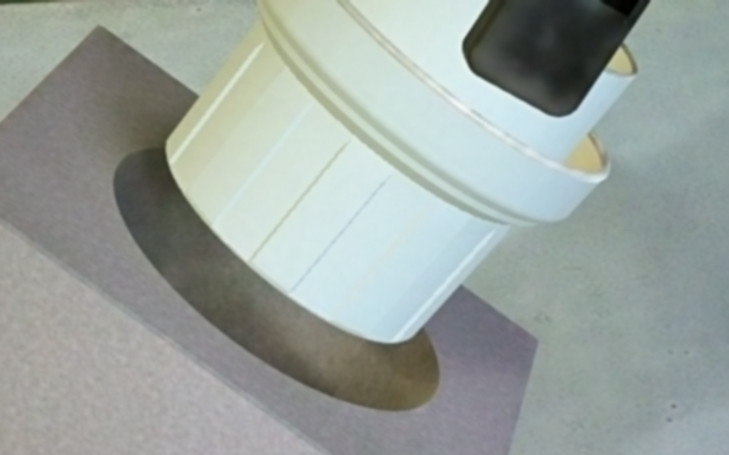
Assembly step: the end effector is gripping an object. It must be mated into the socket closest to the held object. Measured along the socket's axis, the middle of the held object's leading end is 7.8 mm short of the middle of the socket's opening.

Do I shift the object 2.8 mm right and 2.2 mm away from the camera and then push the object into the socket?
Not yet. Swing the object's back end 3° left and 5° towards the camera, pivoting on its leading end. Then make that move, and slide it straight in.
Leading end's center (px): (288, 238)
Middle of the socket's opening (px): (279, 275)
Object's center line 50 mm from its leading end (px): (459, 32)
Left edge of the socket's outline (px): (122, 158)
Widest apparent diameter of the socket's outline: 390 px
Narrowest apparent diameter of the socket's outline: 149 px
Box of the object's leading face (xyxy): [161, 133, 410, 346]
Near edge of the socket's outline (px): (232, 340)
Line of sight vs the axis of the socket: 68°
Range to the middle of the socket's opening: 49.2 cm
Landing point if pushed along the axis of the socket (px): (264, 270)
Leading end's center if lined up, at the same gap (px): (303, 244)
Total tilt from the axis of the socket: 5°
